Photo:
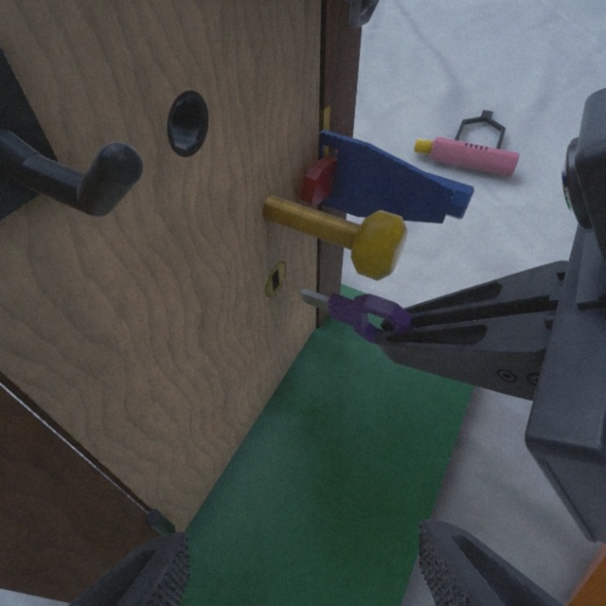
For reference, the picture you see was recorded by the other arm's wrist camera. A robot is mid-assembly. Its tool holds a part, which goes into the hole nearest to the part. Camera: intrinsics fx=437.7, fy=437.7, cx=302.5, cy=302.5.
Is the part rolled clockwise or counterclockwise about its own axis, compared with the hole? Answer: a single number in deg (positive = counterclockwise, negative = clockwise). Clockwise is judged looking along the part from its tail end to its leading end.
+15
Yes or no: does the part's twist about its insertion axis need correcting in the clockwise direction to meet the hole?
Yes
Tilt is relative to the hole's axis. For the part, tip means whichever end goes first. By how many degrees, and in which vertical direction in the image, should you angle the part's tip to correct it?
3° up
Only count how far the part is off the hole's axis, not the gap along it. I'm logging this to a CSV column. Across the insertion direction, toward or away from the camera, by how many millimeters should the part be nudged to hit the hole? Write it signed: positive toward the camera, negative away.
-10.1
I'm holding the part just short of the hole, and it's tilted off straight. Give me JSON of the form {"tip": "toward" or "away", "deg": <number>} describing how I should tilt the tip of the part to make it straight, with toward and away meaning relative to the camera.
{"tip": "toward", "deg": 3}
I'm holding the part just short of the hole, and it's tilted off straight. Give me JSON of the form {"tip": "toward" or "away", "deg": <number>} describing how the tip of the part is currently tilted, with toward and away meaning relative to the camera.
{"tip": "away", "deg": 3}
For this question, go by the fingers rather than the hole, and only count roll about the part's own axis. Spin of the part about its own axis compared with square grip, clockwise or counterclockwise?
counterclockwise
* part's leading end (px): (300, 294)
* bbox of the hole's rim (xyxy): [272, 269, 278, 290]
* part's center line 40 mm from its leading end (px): (385, 325)
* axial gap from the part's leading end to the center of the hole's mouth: 17.8 mm
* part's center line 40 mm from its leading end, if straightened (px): (384, 329)
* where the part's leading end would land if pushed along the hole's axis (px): (266, 279)
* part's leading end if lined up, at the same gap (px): (308, 293)
